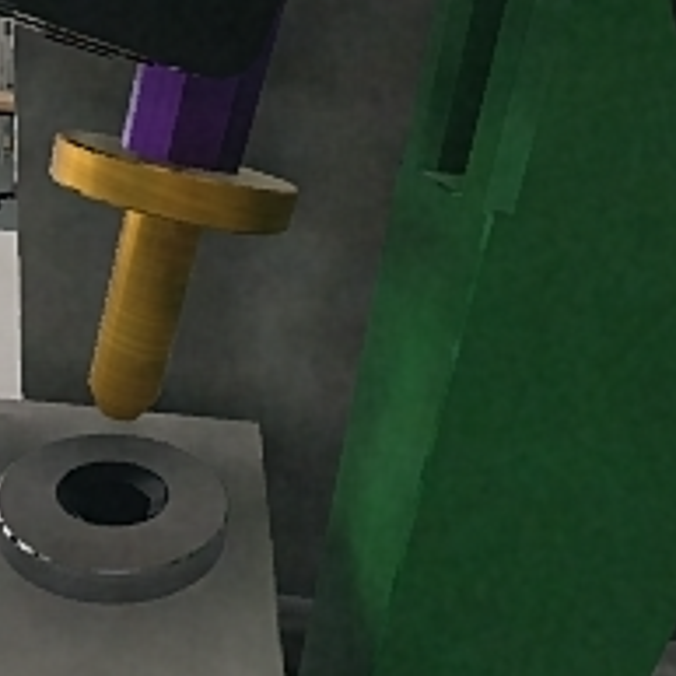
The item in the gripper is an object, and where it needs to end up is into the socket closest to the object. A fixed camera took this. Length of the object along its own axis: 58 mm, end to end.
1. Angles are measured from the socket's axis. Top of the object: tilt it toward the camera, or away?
Toward
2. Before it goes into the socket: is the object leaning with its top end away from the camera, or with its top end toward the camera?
away
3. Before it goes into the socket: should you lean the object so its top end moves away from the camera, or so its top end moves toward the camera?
toward
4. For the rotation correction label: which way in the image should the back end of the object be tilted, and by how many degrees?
Left, 10.1°
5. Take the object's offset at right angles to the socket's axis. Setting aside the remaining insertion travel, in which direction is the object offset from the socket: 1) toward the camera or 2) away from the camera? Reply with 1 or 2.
2
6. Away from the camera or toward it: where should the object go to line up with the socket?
Toward it
